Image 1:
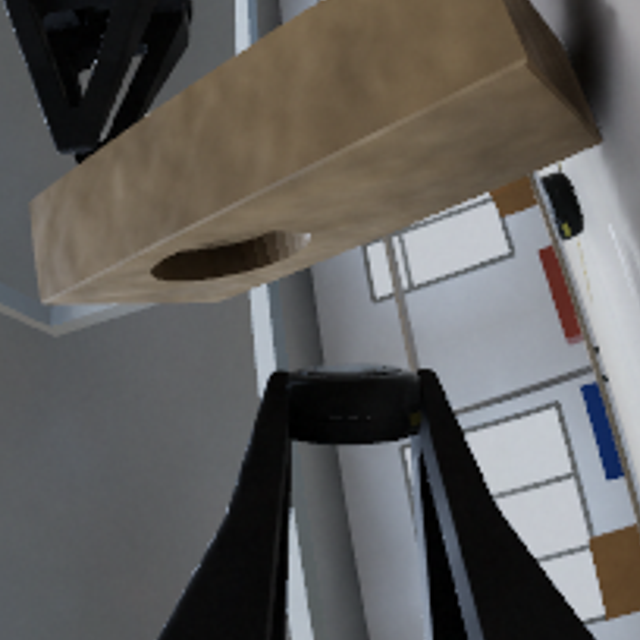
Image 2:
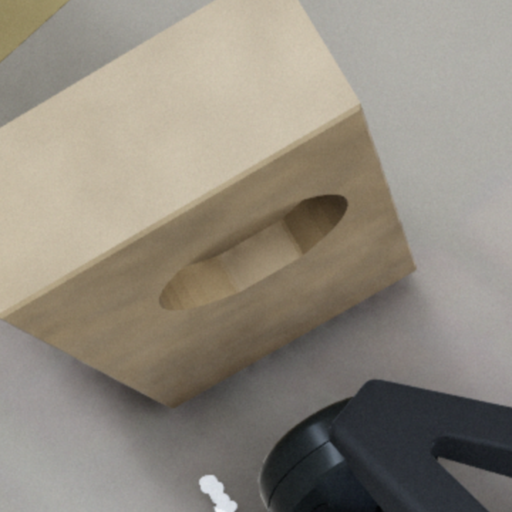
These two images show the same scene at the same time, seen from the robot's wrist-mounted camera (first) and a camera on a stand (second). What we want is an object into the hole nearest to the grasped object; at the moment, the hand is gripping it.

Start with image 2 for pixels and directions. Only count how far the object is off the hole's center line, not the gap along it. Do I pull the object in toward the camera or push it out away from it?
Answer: Pull it in toward the camera, 19 mm.

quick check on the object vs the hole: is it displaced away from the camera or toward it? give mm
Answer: away from the camera, 19 mm

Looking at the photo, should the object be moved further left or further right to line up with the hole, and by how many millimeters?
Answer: Further right, 4 mm

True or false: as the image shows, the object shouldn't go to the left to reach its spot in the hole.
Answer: True

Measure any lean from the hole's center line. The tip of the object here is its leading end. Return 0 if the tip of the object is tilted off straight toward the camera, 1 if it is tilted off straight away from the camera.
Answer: 1

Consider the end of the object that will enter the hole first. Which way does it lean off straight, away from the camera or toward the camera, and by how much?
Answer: Away from the camera, 16°
